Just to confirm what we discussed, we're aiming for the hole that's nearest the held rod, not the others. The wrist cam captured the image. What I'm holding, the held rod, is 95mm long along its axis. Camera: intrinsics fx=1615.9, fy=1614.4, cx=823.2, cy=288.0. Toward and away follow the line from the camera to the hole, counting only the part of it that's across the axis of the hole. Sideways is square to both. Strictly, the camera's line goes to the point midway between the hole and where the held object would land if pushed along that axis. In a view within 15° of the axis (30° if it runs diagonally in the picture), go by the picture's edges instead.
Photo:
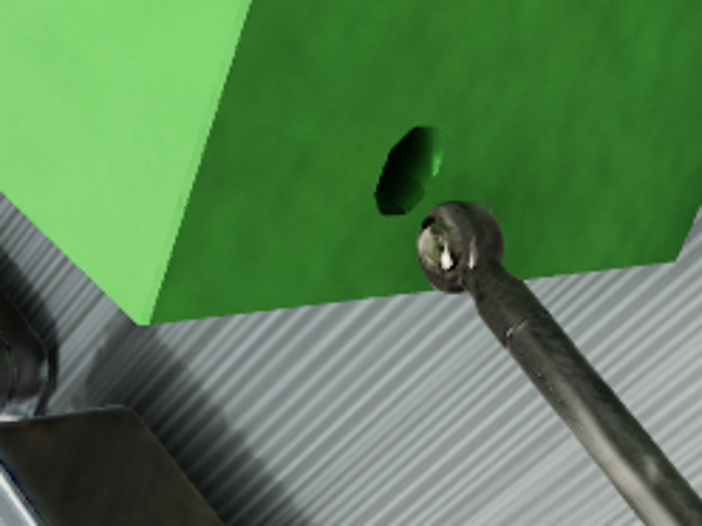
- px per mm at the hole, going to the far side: 6.1
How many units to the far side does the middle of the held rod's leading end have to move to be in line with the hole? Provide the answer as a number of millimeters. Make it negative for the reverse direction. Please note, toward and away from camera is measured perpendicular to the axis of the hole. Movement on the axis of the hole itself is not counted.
0.0
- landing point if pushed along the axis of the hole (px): (397, 185)
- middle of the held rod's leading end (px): (435, 216)
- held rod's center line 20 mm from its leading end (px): (541, 351)
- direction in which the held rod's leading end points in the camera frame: [-0.62, -0.67, 0.41]
